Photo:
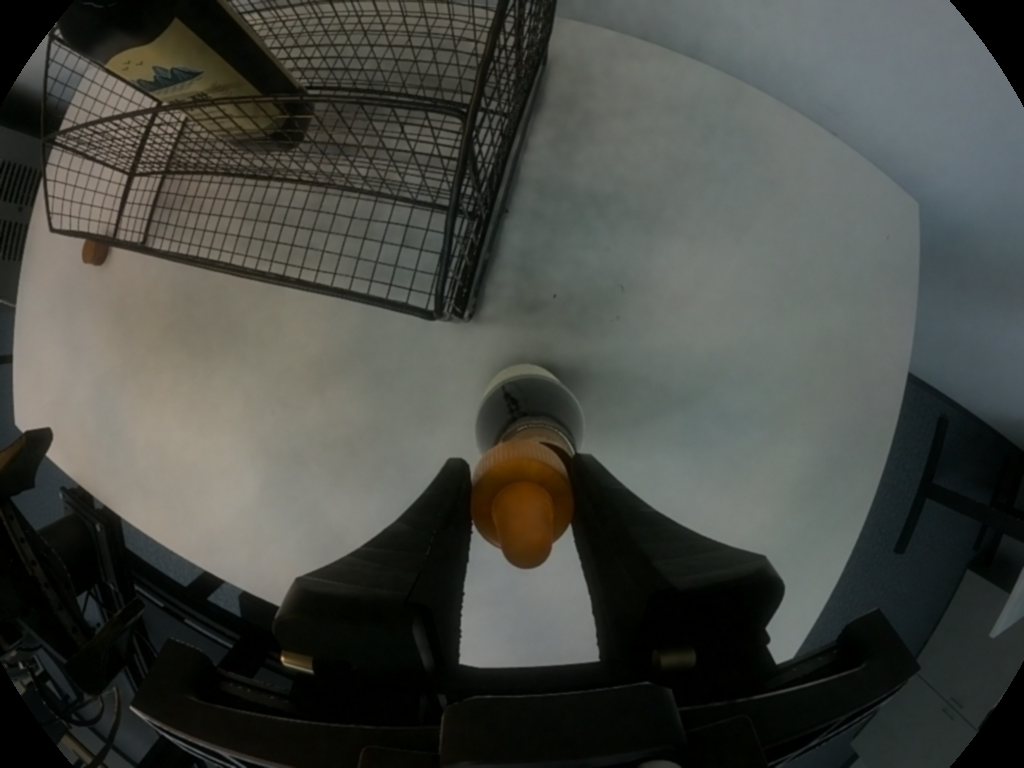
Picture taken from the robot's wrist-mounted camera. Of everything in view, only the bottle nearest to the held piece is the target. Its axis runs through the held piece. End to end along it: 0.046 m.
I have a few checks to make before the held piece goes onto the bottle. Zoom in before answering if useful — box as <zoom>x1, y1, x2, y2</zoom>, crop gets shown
<zoom>440, 440, 660, 660</zoom>
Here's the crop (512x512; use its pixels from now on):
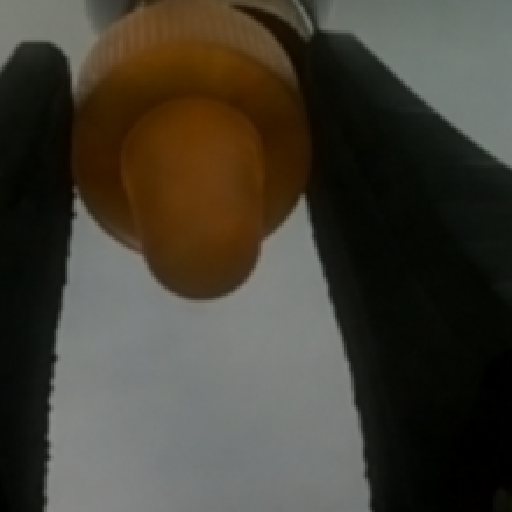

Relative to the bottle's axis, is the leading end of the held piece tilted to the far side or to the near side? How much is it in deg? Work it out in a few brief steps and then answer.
If it were straight, the held piece would be seen about 21° from end-on
It's seen about 20° from end-on
Its tail end leans 21 - 20 = 1° to the near side, so its leading end points to the far side
So: 1° to the far side

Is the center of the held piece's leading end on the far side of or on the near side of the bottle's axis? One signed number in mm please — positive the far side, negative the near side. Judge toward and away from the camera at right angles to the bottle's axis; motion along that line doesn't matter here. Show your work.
Leading end at [186, 106], bottle at [232, 88]
Gap along the axis ≈ 3.9 mm
Pushed straight on, it lands at [185, 96]
Its miss has a component of 1.1 px to the far side
Scale that way ≈ 6.44 px/mm
Offset = 1.1 / 6.44 = 0.2 mm
So: 0.2

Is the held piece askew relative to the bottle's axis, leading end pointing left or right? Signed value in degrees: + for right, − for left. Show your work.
Leading end at [186, 106]
30 mm back along its center line: [196, 197]
If it were straight, that would be at [192, 203]
The difference has a component of 5.0 px right
At about 9.12 px/mm, that's 5.0 / 9.12 = 0.5 mm
Its tail end leans asin(0.5 / 30) = 1° that way, so its leading end points left
So: -1

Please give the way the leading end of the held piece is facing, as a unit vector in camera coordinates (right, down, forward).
[-0.02, -0.10, 1.00]

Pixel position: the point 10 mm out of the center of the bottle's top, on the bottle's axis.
[237, 114]
